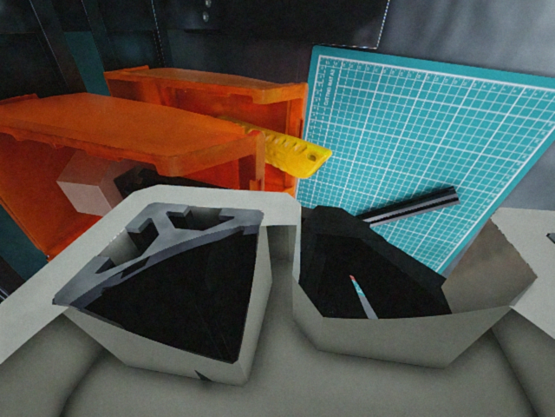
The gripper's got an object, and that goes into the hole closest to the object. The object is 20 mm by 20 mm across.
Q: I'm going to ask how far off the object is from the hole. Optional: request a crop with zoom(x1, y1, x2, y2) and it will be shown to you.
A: zoom(80, 130, 180, 230)
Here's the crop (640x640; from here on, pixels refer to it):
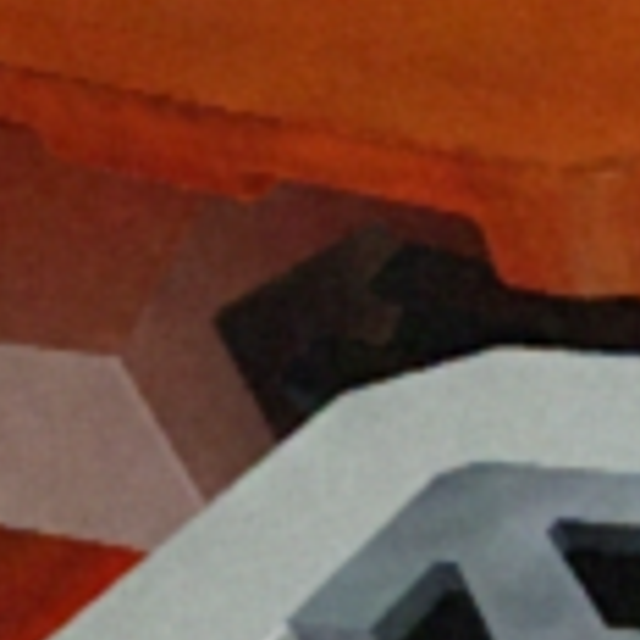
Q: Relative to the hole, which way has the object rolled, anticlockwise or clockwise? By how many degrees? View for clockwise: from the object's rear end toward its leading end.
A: 18° anticlockwise
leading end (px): [403, 373]
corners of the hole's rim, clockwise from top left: [207, 315], [381, 216], [462, 393], [310, 502]
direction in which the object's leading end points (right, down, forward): [-0.92, -0.23, 0.33]
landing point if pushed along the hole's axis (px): [377, 371]
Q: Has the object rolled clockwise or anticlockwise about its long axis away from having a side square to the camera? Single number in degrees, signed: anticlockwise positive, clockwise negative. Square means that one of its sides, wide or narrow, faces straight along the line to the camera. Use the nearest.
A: -28
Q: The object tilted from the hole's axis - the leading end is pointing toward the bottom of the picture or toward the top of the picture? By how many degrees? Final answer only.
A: 7° up
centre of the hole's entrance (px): [346, 358]
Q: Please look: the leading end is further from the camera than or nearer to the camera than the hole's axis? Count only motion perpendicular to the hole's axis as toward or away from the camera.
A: further
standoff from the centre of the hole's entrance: 3.4 mm
